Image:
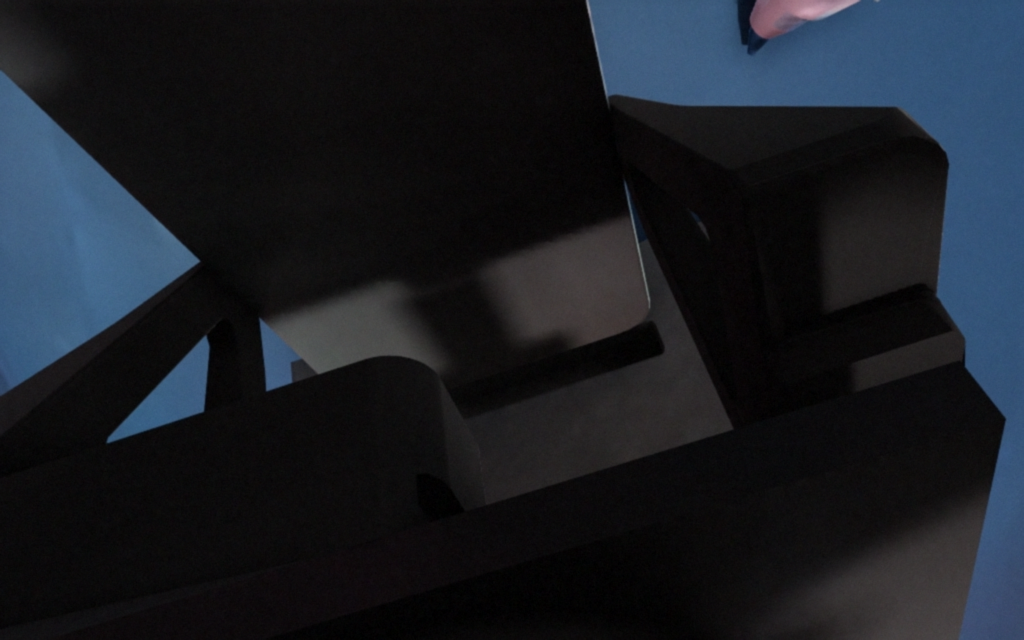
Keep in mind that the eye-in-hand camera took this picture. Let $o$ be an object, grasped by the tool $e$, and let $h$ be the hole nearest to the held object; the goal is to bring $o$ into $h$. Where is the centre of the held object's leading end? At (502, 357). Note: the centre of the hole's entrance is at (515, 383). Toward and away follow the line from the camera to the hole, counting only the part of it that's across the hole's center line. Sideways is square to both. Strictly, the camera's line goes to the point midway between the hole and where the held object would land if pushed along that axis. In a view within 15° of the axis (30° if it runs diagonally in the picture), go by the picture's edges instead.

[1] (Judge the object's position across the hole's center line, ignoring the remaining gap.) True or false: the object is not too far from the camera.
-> False

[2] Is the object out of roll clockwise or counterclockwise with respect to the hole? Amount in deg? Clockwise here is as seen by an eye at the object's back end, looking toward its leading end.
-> 1 degree clockwise

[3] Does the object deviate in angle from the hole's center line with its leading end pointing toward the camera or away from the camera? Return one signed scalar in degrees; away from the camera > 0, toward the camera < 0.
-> 1

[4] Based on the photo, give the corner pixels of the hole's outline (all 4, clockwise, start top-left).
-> (372, 412), (653, 318), (667, 352), (377, 448)

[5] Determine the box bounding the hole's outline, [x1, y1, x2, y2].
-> [372, 318, 667, 448]

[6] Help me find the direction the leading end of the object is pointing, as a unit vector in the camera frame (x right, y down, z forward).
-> [0.25, 0.49, 0.83]

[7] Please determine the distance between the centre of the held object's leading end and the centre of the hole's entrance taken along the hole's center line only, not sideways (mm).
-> 10

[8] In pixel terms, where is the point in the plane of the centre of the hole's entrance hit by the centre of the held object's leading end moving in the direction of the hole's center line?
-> (512, 375)

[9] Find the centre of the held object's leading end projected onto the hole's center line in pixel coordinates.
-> (505, 365)
